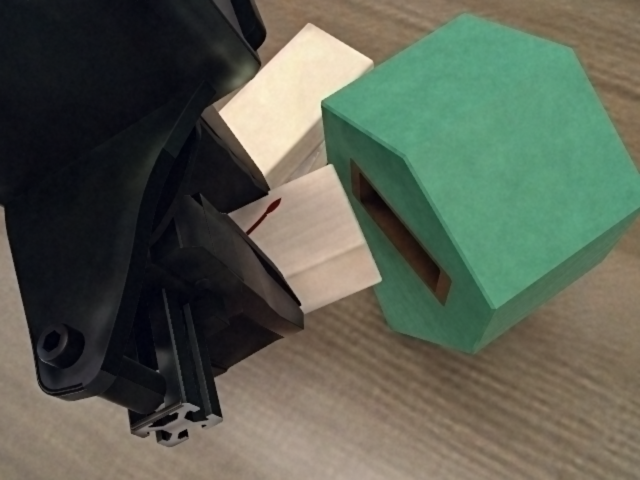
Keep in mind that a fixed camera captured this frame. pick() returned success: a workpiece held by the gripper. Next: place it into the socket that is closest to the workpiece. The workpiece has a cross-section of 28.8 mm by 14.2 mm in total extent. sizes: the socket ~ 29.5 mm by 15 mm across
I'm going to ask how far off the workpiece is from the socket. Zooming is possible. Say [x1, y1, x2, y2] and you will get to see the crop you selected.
[220, 80, 510, 370]
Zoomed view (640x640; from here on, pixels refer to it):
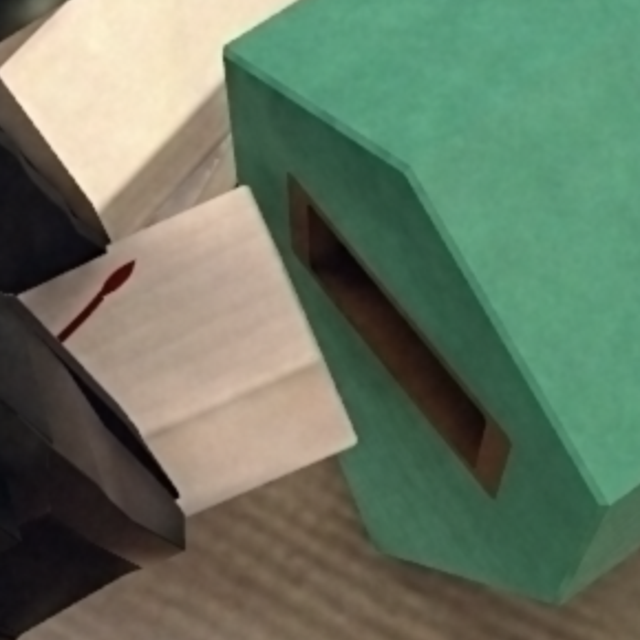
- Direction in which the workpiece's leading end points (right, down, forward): [0.91, -0.40, -0.07]

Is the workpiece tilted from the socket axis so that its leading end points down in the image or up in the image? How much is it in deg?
10 degrees down

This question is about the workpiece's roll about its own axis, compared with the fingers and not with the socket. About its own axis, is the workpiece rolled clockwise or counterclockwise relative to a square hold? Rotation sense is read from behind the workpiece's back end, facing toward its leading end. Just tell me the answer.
Counterclockwise
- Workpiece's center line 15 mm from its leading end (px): (168, 366)
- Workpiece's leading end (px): (301, 308)

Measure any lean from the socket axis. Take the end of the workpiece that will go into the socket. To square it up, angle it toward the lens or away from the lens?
Away from the lens

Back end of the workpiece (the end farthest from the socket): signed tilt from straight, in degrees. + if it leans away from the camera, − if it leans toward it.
14°
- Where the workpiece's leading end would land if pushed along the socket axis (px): (350, 277)

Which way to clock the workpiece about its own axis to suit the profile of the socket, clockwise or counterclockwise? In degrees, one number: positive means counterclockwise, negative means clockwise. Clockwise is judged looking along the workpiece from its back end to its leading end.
-24
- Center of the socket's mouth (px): (391, 337)
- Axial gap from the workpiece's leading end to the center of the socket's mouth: 6 mm

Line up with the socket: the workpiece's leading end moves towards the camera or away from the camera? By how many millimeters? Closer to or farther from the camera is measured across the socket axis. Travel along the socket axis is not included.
1 mm towards

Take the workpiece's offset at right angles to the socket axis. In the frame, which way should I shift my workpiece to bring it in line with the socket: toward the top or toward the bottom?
bottom

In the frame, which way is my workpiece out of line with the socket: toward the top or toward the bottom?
top
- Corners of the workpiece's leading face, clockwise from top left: (246, 179), (286, 270), (360, 446), (319, 355)
